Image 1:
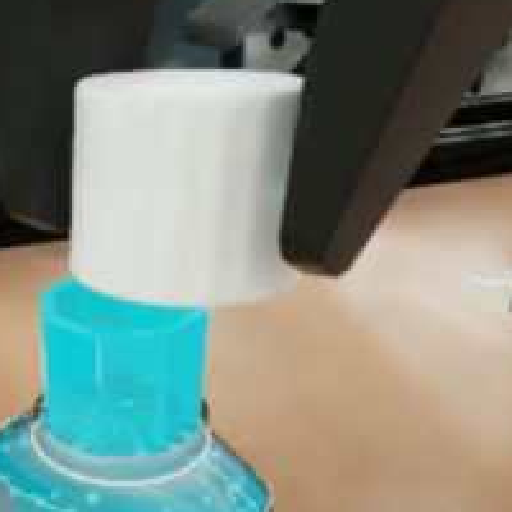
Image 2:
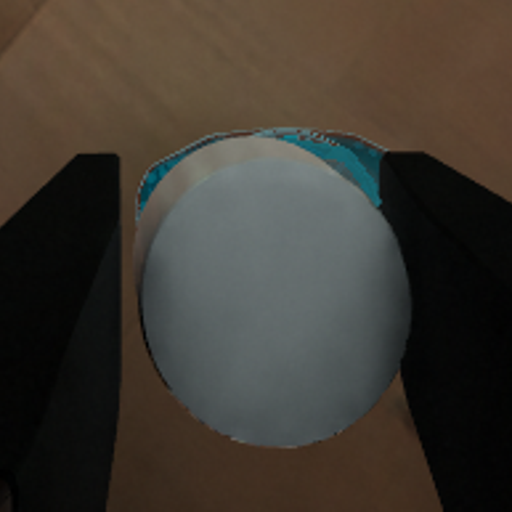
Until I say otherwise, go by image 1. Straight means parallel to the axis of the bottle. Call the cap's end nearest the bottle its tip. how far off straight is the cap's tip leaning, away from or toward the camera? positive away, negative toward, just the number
-5°

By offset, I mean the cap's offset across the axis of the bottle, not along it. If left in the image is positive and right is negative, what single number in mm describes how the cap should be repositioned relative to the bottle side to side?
+6.2 mm
